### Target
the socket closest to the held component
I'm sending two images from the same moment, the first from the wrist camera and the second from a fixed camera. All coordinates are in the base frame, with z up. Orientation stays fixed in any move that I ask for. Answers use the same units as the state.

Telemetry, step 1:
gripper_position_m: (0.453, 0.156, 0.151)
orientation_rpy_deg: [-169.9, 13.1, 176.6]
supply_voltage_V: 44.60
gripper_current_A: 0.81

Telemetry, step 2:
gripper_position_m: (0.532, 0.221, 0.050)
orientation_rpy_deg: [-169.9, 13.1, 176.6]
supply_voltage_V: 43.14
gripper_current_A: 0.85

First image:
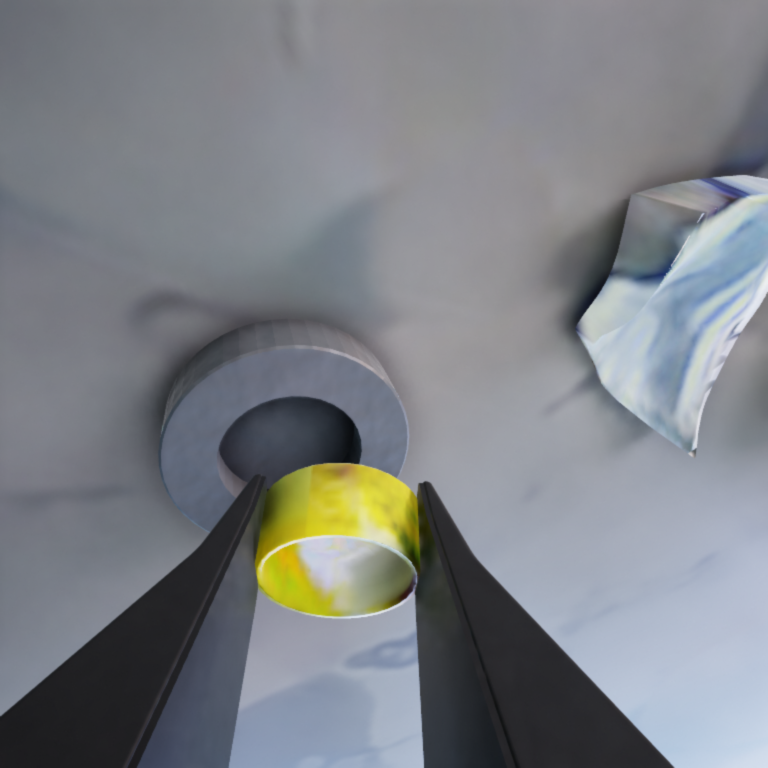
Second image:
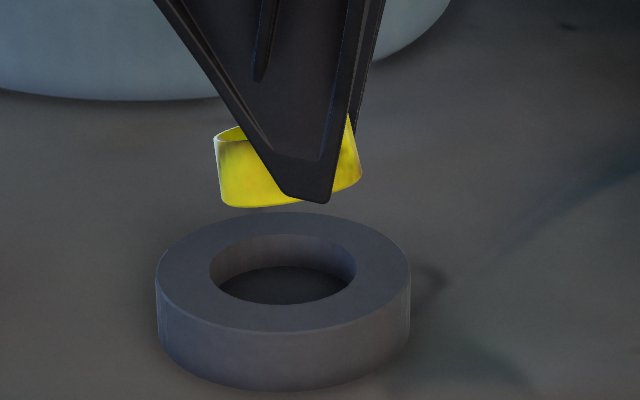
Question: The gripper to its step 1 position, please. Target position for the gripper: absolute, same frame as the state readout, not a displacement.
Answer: (0.453, 0.156, 0.151)
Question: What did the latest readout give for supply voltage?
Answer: 43.14 V
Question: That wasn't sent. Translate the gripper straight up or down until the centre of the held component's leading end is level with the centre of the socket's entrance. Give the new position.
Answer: (0.532, 0.221, 0.021)
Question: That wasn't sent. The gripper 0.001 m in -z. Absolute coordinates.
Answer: (0.532, 0.221, 0.049)
